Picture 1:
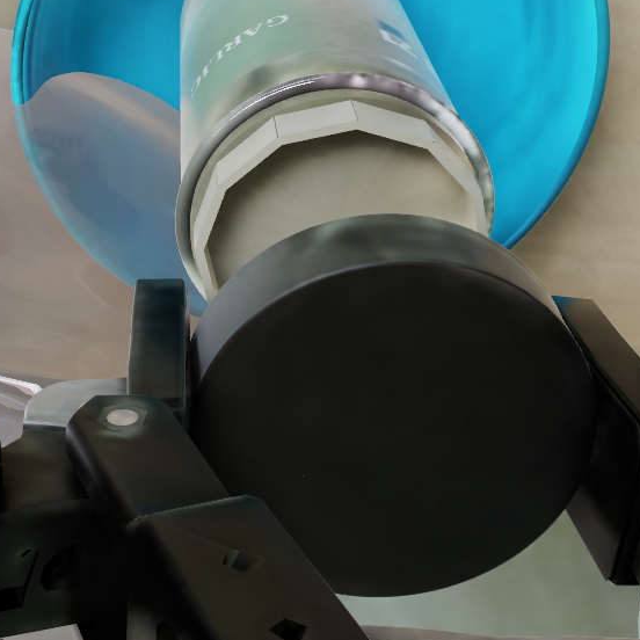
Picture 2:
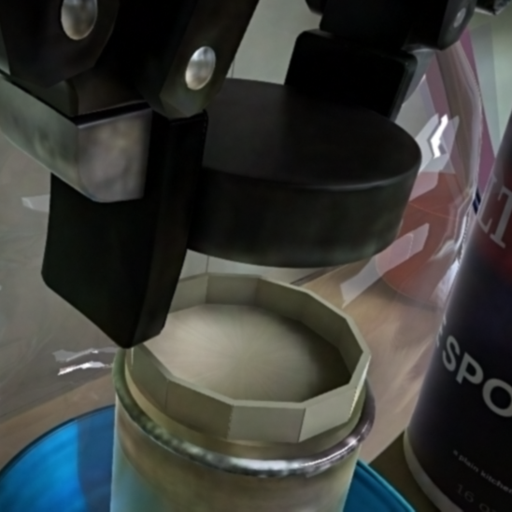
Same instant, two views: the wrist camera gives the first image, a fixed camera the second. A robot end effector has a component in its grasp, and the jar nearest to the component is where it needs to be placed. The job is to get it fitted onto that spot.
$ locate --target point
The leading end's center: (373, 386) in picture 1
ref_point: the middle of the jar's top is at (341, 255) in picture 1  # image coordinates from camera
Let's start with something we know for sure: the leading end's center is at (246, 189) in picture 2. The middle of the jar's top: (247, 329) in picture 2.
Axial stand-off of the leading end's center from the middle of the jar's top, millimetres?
27 mm
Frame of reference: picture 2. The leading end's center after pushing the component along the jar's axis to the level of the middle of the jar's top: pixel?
(227, 323)
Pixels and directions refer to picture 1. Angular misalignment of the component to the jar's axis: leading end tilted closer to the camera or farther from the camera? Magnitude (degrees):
4° farther
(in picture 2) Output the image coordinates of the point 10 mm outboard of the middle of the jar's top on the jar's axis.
(254, 283)
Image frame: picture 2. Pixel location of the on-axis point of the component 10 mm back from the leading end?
(258, 134)
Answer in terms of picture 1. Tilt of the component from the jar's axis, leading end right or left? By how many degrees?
2° left
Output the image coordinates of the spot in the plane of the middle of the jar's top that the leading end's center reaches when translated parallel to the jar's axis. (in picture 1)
(346, 276)
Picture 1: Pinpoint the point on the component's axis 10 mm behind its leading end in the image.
(387, 430)
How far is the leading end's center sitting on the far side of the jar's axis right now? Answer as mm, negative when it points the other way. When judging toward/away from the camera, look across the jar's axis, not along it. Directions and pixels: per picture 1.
+4
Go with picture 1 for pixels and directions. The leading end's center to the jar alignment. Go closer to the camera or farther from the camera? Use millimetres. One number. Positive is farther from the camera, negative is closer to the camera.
-4
